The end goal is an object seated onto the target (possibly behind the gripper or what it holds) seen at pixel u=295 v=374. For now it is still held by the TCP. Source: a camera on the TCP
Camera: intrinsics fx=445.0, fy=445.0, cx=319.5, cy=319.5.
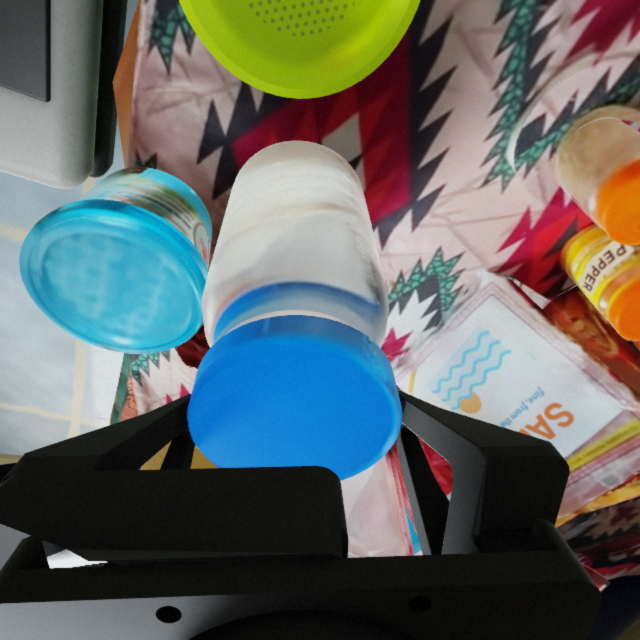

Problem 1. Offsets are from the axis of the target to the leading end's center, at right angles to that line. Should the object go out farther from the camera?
Yes
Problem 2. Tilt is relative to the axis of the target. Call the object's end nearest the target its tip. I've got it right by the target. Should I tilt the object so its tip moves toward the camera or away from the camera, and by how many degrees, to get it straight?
Tip toward the camera, 2°
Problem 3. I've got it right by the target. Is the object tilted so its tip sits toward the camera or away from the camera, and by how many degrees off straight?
Tip away from the camera, 2°
